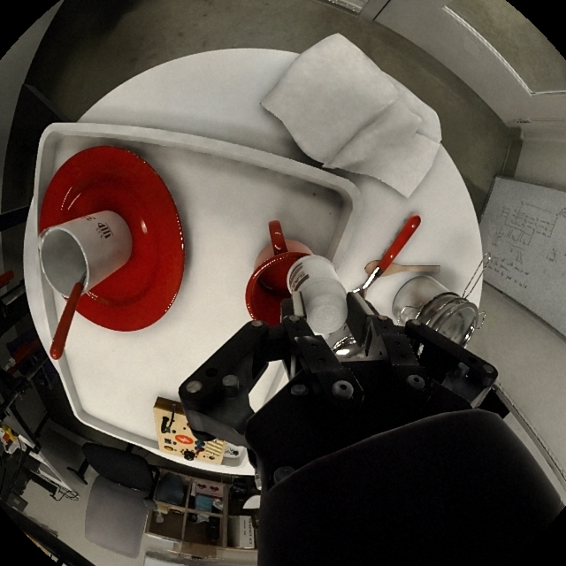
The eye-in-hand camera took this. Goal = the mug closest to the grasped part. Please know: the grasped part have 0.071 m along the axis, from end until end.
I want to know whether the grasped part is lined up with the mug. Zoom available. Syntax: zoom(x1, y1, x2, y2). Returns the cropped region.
zoom(200, 210, 390, 400)
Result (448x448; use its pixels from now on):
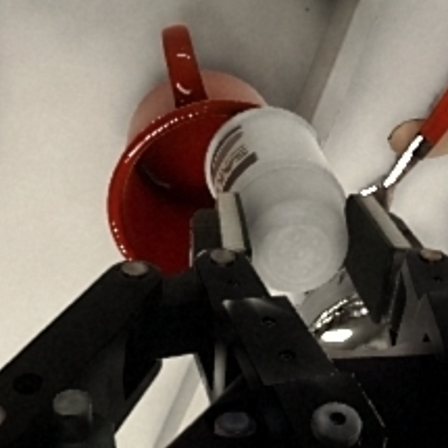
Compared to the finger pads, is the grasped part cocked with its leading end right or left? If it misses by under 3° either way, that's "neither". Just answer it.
neither
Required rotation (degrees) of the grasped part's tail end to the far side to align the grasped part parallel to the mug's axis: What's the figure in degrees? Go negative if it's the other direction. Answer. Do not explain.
3
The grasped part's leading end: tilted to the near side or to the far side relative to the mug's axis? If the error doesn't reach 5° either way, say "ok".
ok
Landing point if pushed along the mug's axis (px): [261, 156]
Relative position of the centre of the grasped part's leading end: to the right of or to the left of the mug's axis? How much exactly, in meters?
0.0220 m right
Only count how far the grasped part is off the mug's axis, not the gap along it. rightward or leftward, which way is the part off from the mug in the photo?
rightward
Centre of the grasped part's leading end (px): [265, 165]
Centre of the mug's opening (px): [220, 210]
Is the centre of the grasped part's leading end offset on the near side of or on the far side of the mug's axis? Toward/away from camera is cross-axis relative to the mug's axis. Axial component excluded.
Near side
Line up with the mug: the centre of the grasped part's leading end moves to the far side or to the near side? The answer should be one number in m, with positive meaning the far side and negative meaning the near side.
0.0177
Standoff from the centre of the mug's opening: 0.0088 m
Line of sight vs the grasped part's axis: 22°
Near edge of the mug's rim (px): [190, 120]
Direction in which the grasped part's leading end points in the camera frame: [-0.03, -0.35, 0.93]
